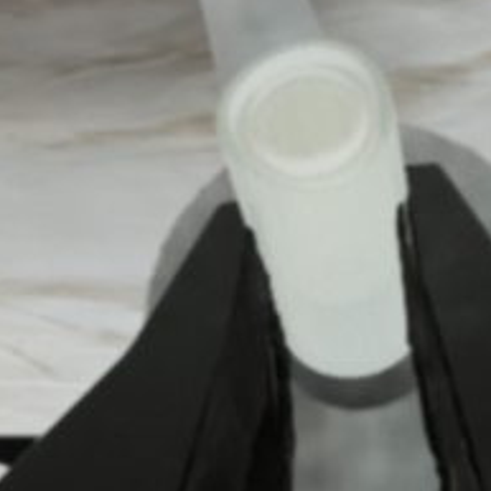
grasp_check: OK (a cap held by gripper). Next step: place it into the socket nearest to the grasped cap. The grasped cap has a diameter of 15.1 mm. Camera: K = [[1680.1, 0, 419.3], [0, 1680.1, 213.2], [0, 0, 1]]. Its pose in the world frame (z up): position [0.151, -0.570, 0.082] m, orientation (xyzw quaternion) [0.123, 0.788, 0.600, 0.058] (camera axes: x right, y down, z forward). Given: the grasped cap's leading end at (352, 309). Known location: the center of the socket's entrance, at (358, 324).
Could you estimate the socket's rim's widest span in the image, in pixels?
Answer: 173 px
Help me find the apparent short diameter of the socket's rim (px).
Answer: 167 px
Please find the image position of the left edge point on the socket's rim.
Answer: (272, 324)
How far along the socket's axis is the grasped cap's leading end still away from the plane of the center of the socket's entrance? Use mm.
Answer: Can't tell exactly when looking along the axis: about 0 to 17 mm. A side view would help.
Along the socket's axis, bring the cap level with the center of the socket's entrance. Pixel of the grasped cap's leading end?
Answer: (356, 325)
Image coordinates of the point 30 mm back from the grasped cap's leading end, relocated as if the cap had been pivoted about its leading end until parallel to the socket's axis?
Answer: (334, 231)
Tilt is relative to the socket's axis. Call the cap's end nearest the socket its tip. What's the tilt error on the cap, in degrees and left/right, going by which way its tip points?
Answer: 3° right
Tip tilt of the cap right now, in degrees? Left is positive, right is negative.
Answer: -3°
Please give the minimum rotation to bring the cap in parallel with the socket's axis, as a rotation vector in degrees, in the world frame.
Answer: [-14, 4, -3]
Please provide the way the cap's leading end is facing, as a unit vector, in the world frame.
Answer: [0.20, 0.95, 0.25]
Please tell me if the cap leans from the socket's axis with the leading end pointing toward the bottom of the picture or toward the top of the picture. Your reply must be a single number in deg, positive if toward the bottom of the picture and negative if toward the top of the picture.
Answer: 14
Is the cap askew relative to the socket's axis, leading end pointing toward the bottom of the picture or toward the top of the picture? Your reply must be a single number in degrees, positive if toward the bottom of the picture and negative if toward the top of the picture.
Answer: 14
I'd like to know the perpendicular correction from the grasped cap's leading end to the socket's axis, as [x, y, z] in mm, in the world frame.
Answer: [-0.2, 0.1, -0.1]
